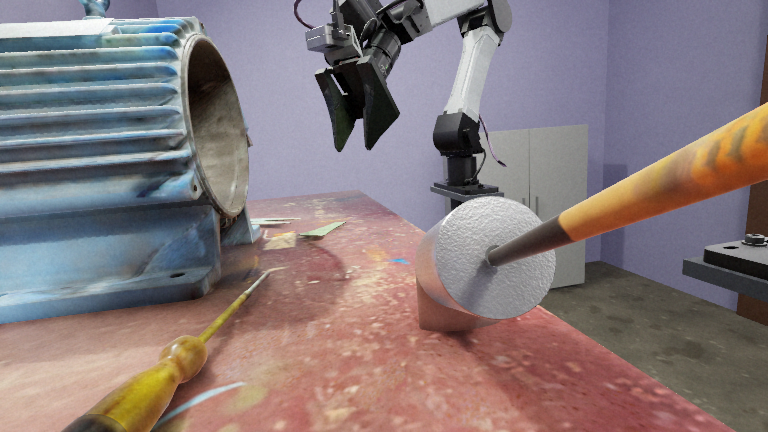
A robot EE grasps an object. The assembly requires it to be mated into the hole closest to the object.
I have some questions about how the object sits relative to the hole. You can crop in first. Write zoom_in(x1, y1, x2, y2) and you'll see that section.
zoom_in(440, 210, 540, 310)
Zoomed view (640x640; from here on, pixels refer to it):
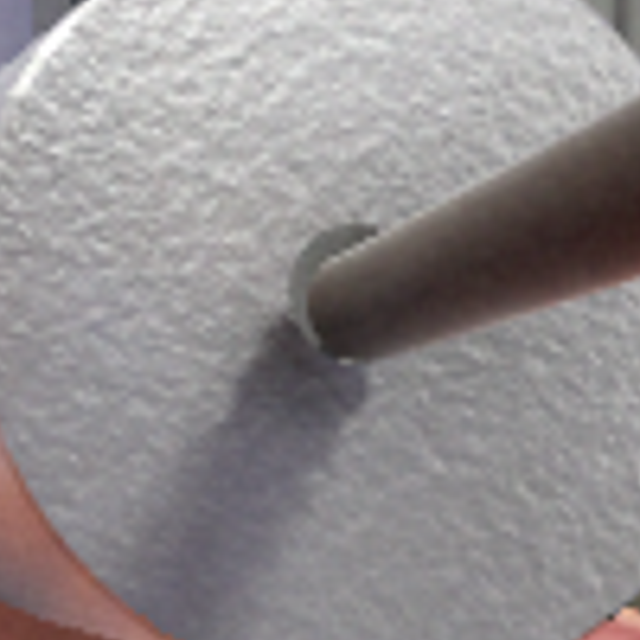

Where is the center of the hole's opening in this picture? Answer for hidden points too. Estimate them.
[358, 293]

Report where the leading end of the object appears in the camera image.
[348, 314]

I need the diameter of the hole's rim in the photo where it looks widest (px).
146

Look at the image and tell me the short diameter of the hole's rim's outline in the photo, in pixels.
135

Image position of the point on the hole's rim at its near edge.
[290, 306]

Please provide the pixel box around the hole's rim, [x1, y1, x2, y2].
[289, 223, 428, 365]

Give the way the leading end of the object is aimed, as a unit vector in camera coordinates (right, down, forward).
[-0.10, 0.28, 0.95]

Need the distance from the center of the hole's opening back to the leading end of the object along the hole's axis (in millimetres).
1

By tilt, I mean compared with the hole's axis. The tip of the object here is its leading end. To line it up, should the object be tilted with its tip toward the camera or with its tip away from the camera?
Tilt it 4° with its tip away from the camera.

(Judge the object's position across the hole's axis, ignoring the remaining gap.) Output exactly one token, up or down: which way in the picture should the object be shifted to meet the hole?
up

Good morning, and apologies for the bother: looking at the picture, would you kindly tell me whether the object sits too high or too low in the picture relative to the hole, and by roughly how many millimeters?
Too low, by 1 mm

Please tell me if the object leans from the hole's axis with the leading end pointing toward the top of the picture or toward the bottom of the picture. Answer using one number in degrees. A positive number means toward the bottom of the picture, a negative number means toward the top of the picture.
6

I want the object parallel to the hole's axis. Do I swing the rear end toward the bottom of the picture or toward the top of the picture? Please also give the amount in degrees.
6 degrees down

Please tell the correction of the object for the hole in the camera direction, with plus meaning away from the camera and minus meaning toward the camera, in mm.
+1 mm

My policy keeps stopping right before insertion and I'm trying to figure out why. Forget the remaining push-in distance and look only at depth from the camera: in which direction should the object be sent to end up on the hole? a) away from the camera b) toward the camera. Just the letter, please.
a
